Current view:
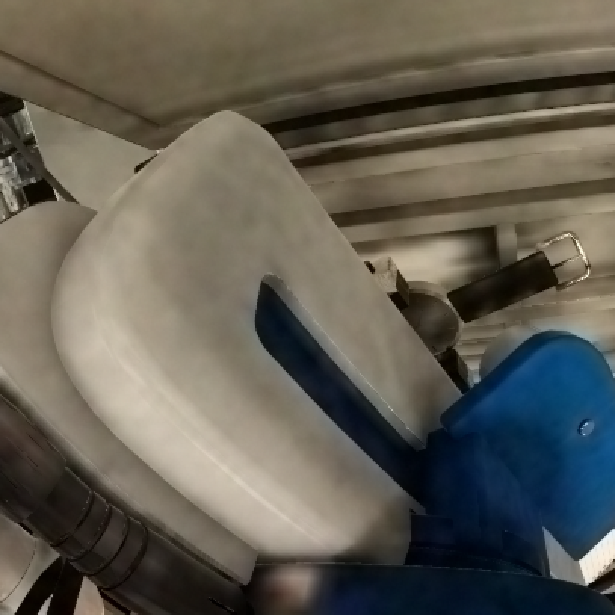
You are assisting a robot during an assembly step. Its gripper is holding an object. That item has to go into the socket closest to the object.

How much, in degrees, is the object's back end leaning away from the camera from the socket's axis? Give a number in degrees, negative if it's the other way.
1.1
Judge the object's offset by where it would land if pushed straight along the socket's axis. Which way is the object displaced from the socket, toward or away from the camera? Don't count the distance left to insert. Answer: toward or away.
toward
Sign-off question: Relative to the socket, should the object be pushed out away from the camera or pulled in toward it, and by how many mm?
Out away from the camera, 2 mm
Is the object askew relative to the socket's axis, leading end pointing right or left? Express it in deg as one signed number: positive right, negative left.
2.3
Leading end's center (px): (420, 314)
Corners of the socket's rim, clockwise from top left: (342, 243), (496, 225), (503, 309), (363, 322)
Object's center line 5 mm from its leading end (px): (418, 321)
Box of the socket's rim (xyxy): [342, 225, 503, 322]
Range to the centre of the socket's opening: 21.6 cm
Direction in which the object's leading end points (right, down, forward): [0.19, -0.43, 0.88]
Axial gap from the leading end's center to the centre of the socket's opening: 3.1 cm
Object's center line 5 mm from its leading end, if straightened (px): (419, 321)
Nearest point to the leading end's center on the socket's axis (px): (420, 318)
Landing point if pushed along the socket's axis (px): (425, 273)
